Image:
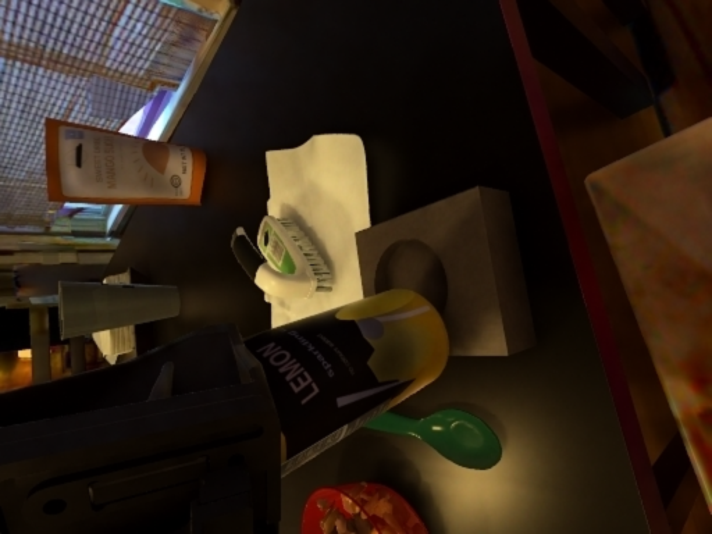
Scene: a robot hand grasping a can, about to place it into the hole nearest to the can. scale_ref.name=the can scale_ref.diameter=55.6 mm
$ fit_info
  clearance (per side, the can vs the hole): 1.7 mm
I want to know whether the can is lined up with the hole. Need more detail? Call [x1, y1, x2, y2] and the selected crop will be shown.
[260, 150, 570, 460]
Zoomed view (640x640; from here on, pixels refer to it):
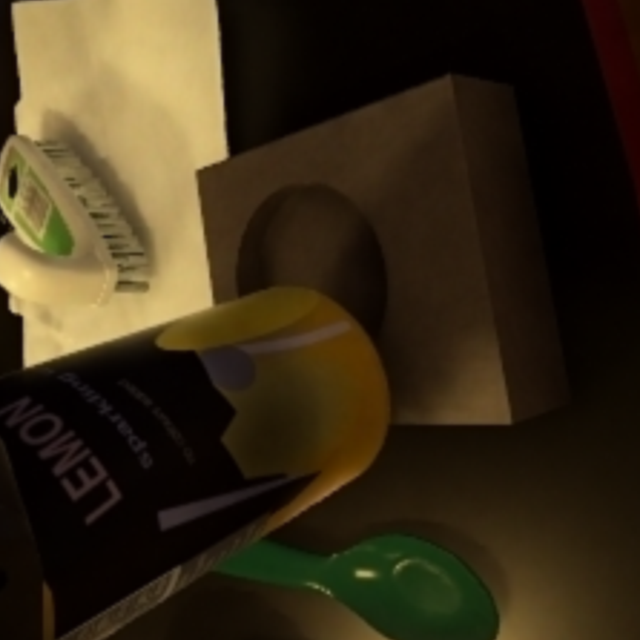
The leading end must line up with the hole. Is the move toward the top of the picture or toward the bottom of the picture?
Up
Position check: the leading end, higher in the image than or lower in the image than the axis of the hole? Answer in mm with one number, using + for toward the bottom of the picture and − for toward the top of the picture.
+27.0
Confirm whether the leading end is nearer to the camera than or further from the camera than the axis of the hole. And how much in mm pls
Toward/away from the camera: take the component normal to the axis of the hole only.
Nearer, 4.5 mm
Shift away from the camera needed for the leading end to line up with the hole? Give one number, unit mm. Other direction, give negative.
+4.5
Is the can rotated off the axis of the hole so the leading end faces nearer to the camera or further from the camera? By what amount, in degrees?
Further, 1°
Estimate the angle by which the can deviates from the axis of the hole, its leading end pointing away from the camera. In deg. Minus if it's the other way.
+1
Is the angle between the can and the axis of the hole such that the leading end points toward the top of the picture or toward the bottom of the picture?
Up
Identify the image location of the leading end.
[321, 375]
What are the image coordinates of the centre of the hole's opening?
[304, 282]
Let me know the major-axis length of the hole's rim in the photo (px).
201 px
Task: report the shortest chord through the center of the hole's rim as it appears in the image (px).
150 px
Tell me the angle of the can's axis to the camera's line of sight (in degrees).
43°
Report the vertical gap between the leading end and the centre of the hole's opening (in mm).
4.5 mm
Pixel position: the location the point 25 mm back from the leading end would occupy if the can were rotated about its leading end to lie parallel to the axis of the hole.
[257, 388]
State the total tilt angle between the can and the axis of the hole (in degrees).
9°
